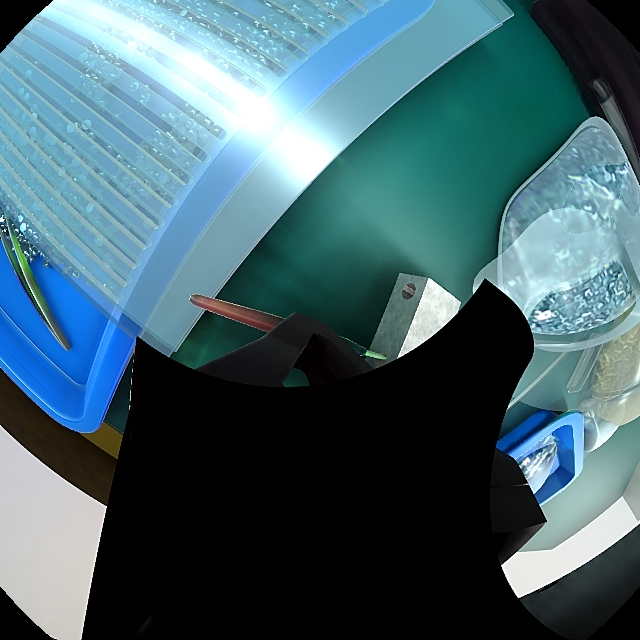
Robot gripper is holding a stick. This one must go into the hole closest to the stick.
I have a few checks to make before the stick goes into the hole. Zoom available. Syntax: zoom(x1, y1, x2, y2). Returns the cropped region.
zoom(330, 320, 430, 420)
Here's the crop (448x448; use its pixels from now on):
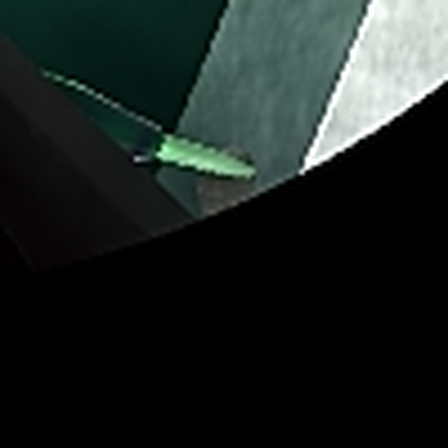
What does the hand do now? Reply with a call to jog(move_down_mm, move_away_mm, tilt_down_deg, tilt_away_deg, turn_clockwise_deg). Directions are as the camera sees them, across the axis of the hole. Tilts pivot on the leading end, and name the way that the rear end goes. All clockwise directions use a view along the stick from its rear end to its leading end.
jog(1.9, 4.8, -1, -3, 0)
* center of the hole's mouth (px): [226, 184]
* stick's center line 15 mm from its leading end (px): [135, 137]
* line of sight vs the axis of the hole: 42.9 deg
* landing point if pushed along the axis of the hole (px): [266, 176]
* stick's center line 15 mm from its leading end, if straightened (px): [141, 136]
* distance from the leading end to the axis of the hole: 5.1 mm
